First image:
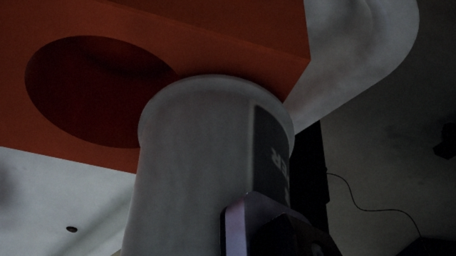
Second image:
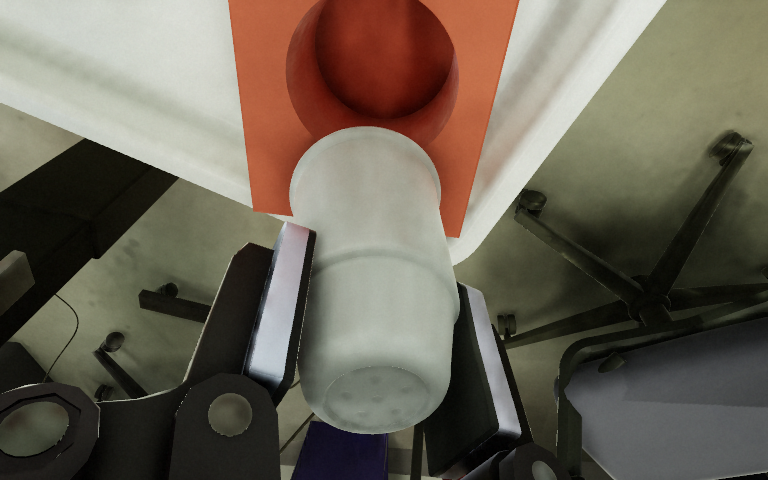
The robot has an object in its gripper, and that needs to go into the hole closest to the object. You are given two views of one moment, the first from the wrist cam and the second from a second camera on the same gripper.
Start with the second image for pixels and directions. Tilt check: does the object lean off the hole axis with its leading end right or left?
left
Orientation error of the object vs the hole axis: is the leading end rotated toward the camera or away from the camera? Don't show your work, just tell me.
away
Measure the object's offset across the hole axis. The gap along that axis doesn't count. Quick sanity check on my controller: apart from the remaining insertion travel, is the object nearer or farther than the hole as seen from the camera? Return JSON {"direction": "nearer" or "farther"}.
{"direction": "farther"}
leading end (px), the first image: [216, 136]
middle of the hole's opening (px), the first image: [109, 100]
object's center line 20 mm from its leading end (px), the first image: [212, 186]
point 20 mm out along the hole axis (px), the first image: [93, 154]
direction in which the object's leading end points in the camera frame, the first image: [0.03, -0.66, 0.75]
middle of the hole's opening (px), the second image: [371, 85]
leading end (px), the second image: [365, 197]
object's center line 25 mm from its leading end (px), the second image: [368, 243]
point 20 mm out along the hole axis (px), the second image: [361, 111]
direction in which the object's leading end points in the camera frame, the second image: [-0.06, -0.58, 0.81]
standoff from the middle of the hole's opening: 5 mm
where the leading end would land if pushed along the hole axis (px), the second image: [367, 188]
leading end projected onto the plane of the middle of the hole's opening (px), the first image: [217, 123]
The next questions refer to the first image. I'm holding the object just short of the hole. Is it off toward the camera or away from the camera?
It's off away from the camera.
